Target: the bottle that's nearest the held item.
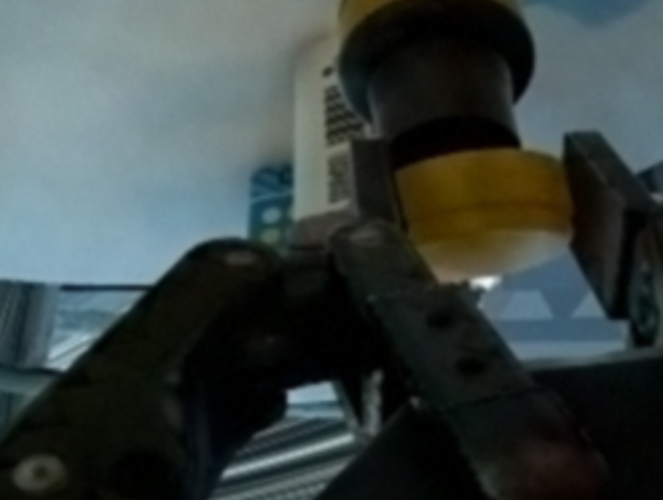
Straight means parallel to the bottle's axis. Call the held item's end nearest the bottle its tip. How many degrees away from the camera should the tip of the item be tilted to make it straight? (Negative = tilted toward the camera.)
15°

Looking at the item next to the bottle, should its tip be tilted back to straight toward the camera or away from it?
Its tip should be tilted back away from the camera.

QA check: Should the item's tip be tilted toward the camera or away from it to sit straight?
The tip should be tilted 15° away from the camera.

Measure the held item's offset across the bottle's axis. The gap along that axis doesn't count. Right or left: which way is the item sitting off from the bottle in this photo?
right

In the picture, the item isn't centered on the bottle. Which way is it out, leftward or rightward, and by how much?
Rightward, 3.3 mm

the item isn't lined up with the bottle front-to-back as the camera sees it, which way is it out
forward, toward the camera
